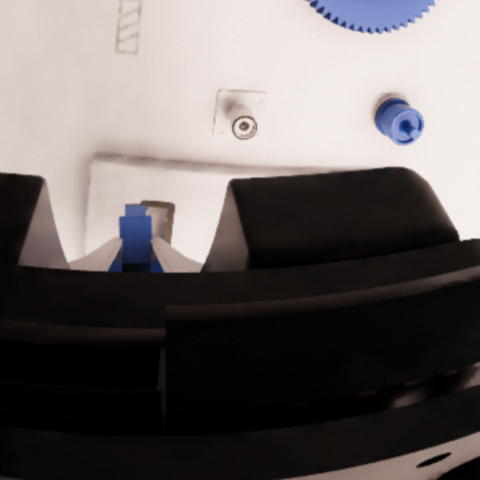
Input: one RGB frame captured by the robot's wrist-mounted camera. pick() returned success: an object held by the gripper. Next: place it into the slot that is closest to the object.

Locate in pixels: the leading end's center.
(136, 227)

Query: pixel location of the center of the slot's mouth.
(154, 230)

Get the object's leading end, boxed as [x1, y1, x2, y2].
[124, 203, 147, 250]

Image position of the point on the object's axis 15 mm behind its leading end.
(136, 254)

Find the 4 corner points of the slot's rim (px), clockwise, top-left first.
(146, 206), (168, 208), (162, 253), (142, 251)

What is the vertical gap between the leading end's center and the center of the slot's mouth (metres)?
0.0210

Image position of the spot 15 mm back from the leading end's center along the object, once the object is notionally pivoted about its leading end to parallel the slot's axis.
(131, 250)

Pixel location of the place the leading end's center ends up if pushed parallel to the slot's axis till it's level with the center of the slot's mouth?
(141, 200)

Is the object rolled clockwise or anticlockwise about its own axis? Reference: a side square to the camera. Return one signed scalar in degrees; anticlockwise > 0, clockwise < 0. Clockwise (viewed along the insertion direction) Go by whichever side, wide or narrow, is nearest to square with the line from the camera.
2

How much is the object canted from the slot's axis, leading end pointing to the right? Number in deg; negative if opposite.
-6

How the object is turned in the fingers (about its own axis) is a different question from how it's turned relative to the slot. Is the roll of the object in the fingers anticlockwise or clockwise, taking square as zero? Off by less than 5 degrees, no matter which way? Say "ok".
ok

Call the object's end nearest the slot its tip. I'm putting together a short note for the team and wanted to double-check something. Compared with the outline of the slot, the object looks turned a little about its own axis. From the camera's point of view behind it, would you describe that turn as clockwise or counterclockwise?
Counterclockwise

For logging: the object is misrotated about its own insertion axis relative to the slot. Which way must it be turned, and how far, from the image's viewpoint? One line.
clockwise 7 degrees

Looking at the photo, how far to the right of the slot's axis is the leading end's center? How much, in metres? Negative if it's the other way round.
-0.0063

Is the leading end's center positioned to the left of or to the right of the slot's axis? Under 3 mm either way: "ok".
left

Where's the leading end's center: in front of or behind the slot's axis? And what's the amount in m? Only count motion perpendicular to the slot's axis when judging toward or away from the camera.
0.0114 m in front

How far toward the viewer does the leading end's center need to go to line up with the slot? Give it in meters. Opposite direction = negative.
-0.0114

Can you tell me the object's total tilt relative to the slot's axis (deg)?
7
